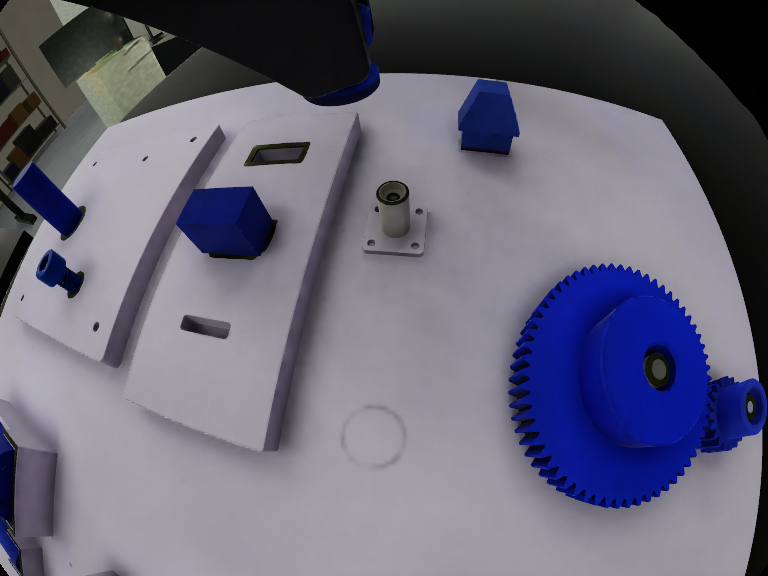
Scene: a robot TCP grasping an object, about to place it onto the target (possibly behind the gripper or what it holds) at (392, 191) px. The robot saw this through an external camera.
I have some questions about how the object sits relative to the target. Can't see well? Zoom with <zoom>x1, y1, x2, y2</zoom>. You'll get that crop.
<zoom>230, 70, 490, 330</zoom>
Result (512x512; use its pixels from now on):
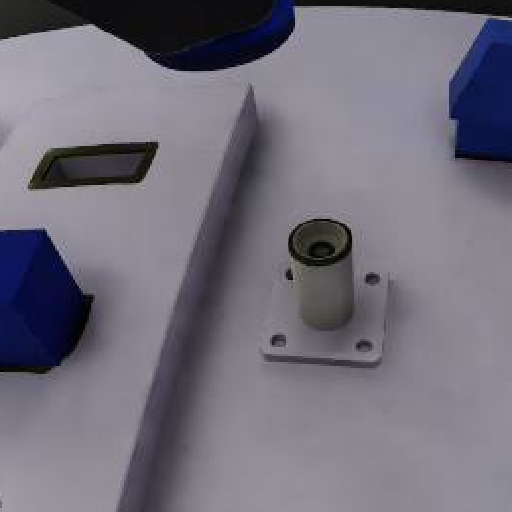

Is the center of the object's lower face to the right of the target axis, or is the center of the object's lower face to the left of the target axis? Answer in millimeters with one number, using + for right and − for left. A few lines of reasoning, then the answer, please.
Bottom at [218, 34], target at [319, 239]
Gap along the axis ≈ 31.8 mm
Pushed straight on, it lands at [264, 253]
Its miss has a component of 57.4 px left
Scale that way ≈ 7.83 px/mm
Offset = 57.4 / 7.83 = 7.3 mm
Answer: -7.3

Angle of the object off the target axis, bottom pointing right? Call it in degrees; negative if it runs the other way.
-1

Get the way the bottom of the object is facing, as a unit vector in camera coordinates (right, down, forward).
[0.08, 0.43, 0.90]

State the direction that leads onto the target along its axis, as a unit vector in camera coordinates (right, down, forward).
[0.09, 0.44, 0.89]
